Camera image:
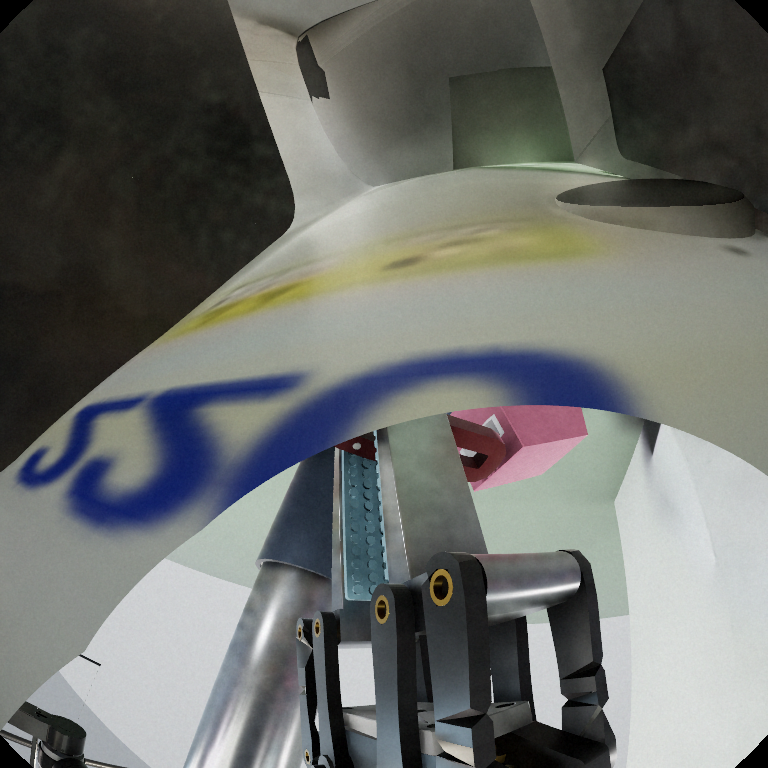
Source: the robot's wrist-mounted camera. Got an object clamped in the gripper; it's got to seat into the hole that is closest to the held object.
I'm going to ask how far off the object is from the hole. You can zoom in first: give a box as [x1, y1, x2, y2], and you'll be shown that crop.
[430, 410, 560, 540]
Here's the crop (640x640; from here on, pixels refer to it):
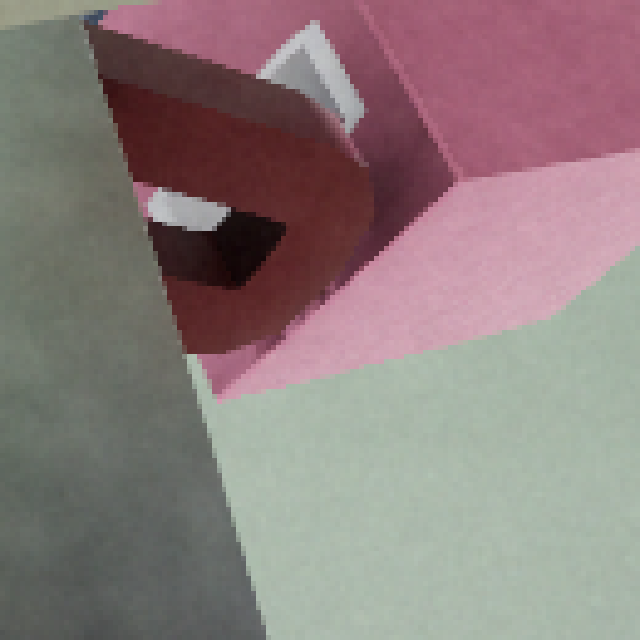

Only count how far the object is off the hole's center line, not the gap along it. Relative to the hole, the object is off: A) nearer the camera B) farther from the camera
A

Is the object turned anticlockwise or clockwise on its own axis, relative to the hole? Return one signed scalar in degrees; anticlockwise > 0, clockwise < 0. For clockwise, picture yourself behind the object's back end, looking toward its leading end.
+14.6

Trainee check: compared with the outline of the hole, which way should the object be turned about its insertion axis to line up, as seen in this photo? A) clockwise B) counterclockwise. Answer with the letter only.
A

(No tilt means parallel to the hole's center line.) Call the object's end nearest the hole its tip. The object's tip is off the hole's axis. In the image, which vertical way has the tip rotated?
Down

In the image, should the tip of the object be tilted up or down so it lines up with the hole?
up

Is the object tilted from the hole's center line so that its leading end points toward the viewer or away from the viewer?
Toward

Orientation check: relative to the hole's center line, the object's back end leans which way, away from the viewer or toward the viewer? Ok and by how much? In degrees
2.3° away

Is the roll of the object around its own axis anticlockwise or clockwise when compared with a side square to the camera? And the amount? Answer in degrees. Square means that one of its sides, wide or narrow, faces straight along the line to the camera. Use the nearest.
33.8° clockwise
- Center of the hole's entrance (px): (249, 161)
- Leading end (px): (320, 247)
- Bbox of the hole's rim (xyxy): [161, 40, 348, 273]
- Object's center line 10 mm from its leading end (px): (232, 224)
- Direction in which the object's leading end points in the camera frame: [0.89, 0.30, 0.34]
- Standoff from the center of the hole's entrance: 4.0 mm
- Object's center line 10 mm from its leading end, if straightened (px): (235, 262)
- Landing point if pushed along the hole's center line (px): (352, 242)
